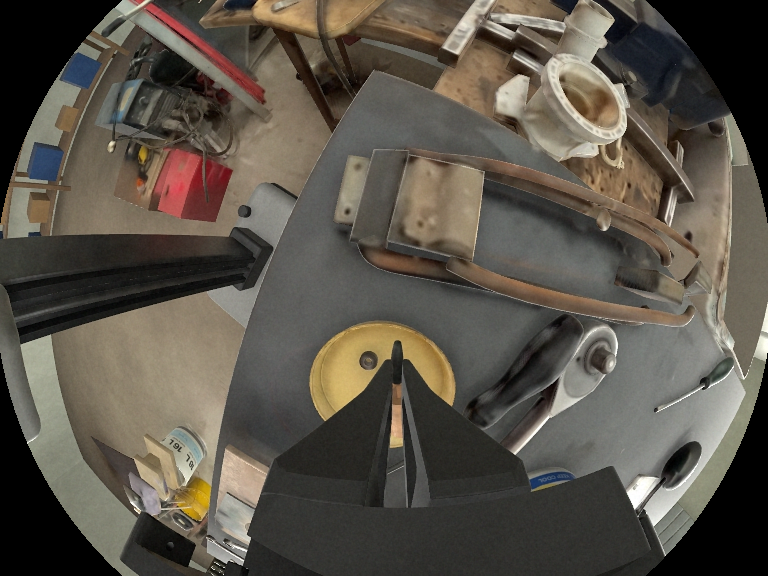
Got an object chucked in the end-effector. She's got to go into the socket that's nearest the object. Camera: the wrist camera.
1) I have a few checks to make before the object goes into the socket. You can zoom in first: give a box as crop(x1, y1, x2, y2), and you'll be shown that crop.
crop(350, 310, 460, 420)
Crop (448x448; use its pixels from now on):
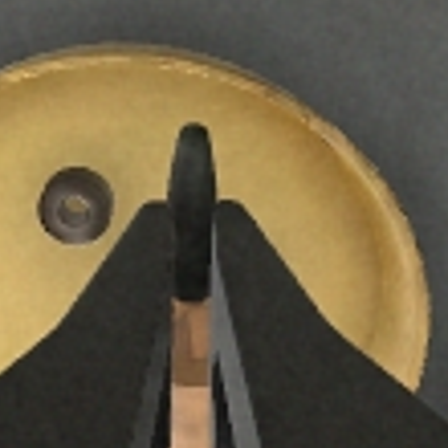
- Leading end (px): (191, 289)
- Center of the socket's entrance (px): (202, 332)
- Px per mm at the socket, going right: 8.5
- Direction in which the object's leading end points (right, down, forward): [0.03, 0.87, 0.50]
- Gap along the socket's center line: 9.9 mm
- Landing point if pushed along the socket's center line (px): (198, 351)
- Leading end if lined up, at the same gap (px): (195, 270)
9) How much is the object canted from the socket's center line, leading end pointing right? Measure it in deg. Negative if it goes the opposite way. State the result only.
-4.9
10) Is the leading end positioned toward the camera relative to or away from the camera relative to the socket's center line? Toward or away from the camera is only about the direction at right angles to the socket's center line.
Toward
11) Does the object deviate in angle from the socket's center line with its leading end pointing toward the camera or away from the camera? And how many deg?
Away, 8.7°
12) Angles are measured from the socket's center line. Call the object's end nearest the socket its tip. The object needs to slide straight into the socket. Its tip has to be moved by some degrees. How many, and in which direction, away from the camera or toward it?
8.7 degrees, toward the camera.
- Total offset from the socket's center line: 3.2 mm
